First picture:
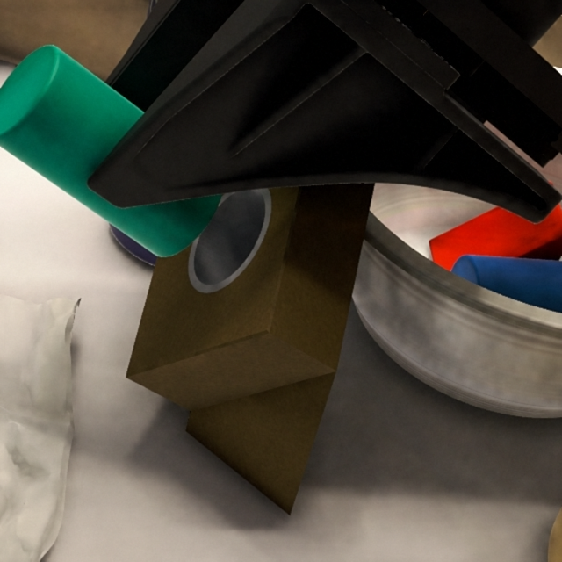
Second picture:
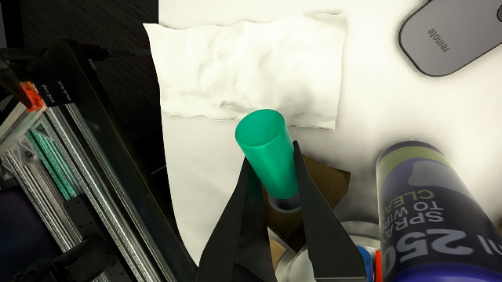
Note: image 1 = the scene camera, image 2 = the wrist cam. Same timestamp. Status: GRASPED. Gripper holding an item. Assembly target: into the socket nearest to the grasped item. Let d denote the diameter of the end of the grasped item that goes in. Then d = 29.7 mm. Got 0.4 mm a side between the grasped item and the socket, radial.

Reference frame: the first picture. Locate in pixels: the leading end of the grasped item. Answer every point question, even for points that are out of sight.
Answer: (188, 212)

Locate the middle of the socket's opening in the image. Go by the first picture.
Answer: (229, 235)

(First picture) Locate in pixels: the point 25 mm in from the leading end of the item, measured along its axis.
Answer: (120, 163)

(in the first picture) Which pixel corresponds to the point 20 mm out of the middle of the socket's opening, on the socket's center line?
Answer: (174, 203)

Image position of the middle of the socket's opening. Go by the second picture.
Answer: (289, 192)

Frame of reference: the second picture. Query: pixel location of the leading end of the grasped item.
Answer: (284, 181)

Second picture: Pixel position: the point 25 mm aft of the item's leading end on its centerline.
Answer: (275, 161)

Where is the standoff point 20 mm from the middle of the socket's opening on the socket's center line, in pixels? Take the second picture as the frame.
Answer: (281, 177)

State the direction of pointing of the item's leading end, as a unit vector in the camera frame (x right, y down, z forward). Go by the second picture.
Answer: [0.34, 0.62, 0.70]

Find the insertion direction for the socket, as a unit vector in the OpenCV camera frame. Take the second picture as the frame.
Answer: [0.38, 0.67, 0.64]

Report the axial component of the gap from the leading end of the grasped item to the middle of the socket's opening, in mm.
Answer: 14.6

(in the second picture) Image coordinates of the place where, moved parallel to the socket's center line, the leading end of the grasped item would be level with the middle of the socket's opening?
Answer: (289, 191)

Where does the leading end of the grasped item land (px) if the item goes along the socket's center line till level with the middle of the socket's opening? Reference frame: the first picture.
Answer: (227, 236)

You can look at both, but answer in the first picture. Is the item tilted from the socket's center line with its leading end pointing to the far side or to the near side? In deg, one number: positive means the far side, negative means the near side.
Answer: -1

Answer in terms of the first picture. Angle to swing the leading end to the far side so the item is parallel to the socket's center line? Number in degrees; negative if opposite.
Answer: 1

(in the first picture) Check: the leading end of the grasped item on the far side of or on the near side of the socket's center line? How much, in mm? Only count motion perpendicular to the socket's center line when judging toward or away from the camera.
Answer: 0.5 mm to the far side

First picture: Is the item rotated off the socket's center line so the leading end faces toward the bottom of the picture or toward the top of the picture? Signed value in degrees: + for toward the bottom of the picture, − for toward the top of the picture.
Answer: 5

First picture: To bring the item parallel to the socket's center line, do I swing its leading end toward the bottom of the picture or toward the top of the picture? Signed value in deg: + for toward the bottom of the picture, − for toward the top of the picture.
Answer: -5
